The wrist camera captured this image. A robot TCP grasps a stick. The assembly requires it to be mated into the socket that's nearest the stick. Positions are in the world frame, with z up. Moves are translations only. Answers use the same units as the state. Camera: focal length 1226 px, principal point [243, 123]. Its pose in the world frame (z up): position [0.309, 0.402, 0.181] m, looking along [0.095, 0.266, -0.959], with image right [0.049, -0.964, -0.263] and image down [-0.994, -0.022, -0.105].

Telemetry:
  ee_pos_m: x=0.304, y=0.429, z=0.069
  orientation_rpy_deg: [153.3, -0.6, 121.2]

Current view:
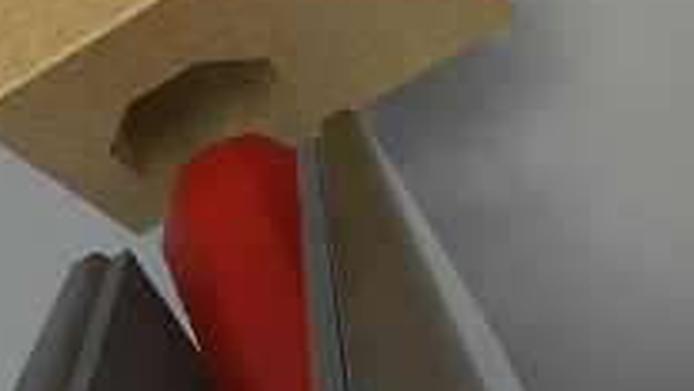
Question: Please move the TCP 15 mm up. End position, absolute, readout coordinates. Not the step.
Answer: x=0.304, y=0.429, z=0.084

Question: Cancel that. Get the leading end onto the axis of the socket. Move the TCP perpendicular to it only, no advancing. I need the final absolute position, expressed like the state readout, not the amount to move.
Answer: x=0.305, y=0.429, z=0.073

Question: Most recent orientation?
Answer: [153.3, -0.6, 121.2]
